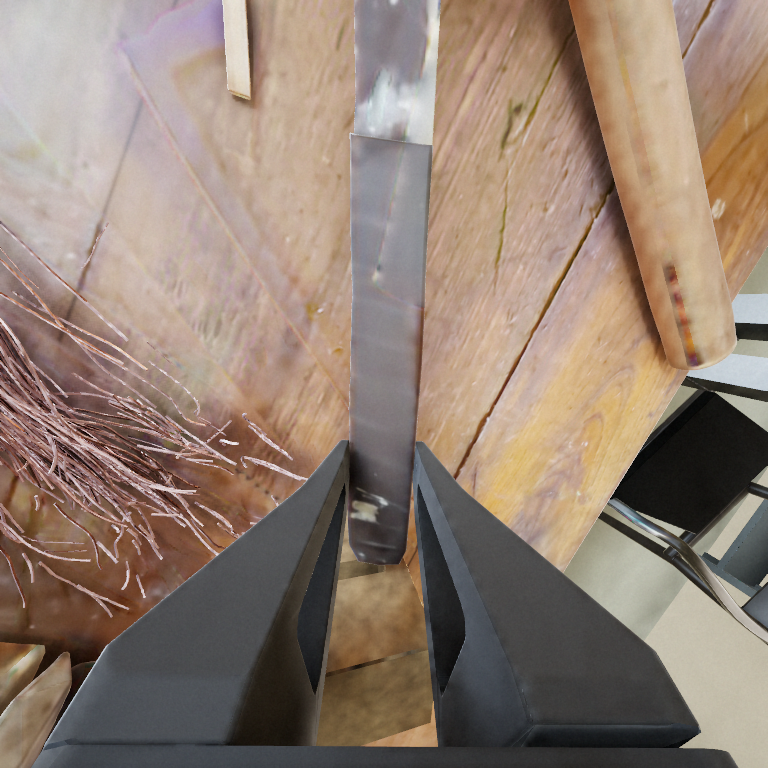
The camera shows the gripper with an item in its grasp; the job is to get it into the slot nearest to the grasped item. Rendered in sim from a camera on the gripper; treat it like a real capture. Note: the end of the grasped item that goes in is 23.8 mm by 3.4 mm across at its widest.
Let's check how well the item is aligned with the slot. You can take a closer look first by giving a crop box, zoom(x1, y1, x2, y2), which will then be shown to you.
zoom(250, 320, 560, 630)
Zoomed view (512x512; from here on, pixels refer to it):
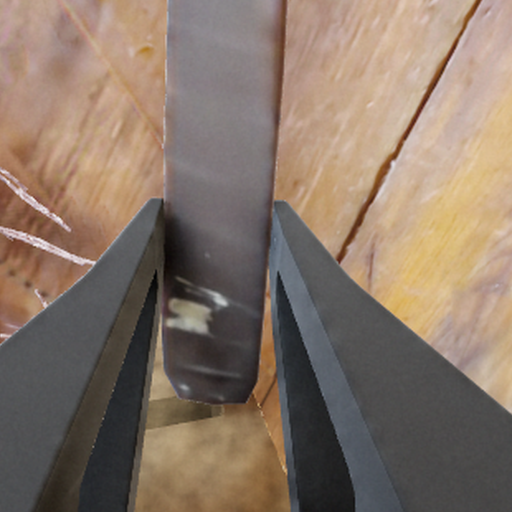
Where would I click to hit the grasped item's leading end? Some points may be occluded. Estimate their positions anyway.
(207, 400)
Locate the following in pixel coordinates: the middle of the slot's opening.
(165, 411)
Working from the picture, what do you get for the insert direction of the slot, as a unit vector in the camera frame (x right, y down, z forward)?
[-0.04, 0.97, 0.25]
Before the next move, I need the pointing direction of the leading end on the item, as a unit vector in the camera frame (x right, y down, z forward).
[-0.04, 0.97, 0.25]
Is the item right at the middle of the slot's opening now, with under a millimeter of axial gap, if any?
No
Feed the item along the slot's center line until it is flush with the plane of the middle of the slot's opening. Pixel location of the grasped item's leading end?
(206, 410)
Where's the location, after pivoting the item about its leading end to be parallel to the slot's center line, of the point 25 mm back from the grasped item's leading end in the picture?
(210, 311)
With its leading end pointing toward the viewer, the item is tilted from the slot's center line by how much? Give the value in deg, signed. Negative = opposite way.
0.0
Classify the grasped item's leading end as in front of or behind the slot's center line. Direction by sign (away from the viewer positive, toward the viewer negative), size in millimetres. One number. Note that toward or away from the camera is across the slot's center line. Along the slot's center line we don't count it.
0
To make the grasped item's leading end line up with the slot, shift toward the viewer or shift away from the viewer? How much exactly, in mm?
0 mm
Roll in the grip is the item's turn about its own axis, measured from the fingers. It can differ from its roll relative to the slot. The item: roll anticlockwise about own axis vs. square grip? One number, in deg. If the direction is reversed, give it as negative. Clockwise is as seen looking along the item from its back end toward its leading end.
-9.7
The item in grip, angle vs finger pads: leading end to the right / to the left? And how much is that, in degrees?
Left, 0.9°
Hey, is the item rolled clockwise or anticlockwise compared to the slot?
Clockwise
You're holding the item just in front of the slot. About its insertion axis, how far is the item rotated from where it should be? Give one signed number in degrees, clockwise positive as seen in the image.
+23.9°
